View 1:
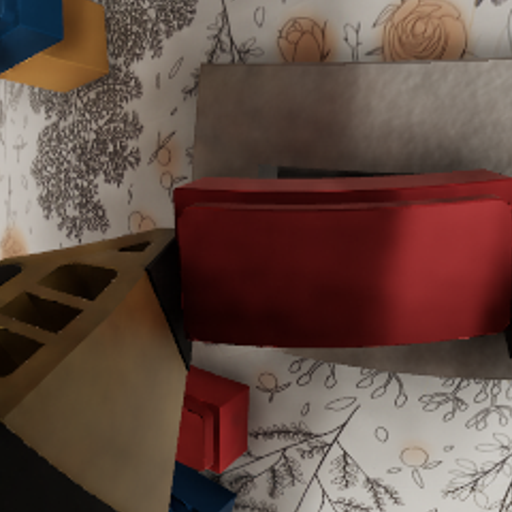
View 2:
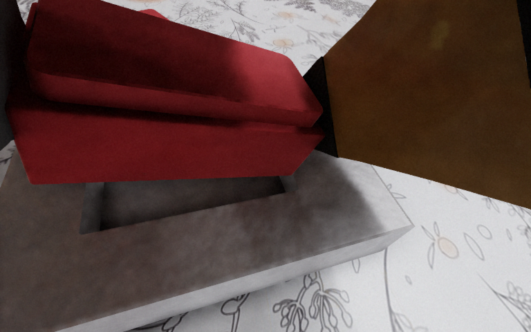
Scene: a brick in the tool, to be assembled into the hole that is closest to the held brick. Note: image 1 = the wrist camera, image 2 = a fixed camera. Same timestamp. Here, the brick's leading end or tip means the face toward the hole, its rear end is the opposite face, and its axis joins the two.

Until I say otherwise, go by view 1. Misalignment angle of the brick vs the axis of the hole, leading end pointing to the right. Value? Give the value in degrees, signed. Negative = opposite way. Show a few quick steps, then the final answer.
Leading end at [346, 247]
20 mm back along its center line: [347, 275]
If it were straight, that would be at [311, 266]
The difference has a component of 33.9 px to the right
At about 5.26 px/mm, that's 33.9 / 5.26 = 6.4 mm
Its rear end leans asin(6.4 / 20) = 19° that way, so its leading end points to the left
So: -19

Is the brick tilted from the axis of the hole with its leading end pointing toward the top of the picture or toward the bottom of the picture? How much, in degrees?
4 degrees up

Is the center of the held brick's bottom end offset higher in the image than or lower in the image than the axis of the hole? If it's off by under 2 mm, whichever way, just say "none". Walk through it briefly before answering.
Leading end at [346, 247], hole at [370, 235]
Gap along the axis ≈ 16.1 mm
Pushed straight in, it lands at [366, 235]
Its miss has a component of 0.7 px toward the top of the picture
Scale that way ≈ 3.8 px/mm
Offset = 0.7 / 3.8 = 0.2 mm
So: none

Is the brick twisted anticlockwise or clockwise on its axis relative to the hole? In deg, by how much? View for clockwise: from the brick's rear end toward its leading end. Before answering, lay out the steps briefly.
Across its leading end, its midline runs from [204, 244] to [488, 236]
Matched to the hole, that would run from [203, 236] to [488, 244]
So it's rolled about 4° anticlockwise
So: 4 degrees anticlockwise
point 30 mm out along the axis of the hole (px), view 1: [327, 261]
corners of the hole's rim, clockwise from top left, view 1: [257, 163], [504, 173], [497, 304], [253, 278]
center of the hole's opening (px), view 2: [194, 168]
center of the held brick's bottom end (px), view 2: [185, 134]
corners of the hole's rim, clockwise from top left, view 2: [91, 146], [269, 124], [299, 189], [78, 235]
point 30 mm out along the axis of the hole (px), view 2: [182, 93]
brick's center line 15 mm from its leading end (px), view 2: [198, 92]
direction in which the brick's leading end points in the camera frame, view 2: [-0.43, 0.60, 0.67]
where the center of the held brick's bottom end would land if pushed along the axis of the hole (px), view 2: [192, 168]

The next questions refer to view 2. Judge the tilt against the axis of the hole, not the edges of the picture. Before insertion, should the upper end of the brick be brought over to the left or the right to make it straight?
left

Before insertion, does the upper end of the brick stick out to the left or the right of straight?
right
